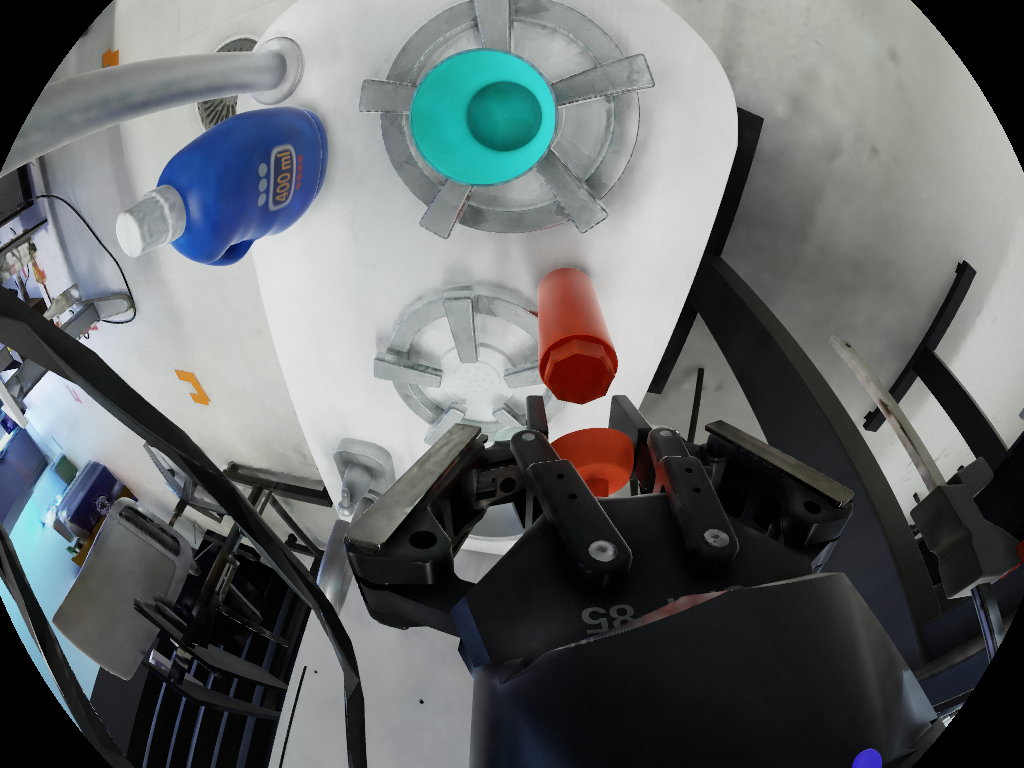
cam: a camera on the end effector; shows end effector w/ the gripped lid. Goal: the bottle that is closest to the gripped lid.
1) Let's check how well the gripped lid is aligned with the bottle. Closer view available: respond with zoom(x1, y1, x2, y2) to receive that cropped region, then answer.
zoom(470, 300, 730, 560)
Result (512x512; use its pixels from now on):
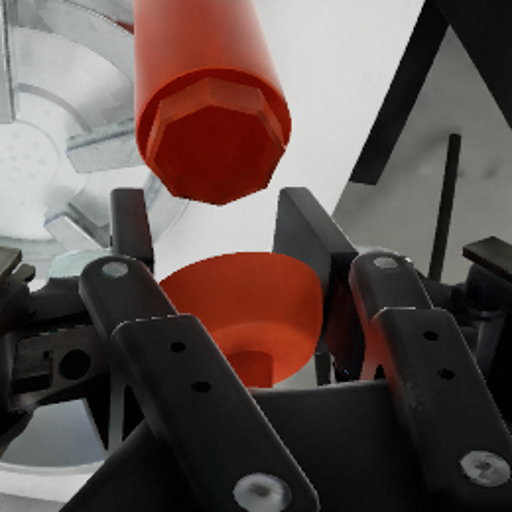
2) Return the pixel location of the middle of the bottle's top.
x=215, y=155
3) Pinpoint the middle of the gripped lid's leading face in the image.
x=231, y=304
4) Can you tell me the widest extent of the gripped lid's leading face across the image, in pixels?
182 px
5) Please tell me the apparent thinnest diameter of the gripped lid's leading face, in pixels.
95 px
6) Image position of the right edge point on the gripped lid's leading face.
x=320, y=291
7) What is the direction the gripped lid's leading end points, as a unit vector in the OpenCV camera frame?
[-0.02, -0.73, 0.68]
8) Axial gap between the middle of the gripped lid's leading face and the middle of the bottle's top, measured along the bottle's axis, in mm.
30.2 mm
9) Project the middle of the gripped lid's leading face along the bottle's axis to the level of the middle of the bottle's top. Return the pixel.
x=224, y=198
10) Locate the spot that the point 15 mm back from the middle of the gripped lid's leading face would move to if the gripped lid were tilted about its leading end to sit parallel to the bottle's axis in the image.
x=234, y=368
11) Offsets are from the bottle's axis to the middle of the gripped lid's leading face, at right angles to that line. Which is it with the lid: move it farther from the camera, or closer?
Move it closer to the camera, 12.6 mm.
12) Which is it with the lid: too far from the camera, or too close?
Too far from the camera, 12.6 mm.
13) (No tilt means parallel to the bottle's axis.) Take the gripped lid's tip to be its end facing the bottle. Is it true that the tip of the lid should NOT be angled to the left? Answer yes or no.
yes
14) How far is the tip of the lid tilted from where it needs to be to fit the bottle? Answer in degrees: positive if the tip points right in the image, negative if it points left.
-5.1°
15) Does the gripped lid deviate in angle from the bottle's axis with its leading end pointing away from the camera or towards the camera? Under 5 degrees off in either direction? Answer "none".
towards
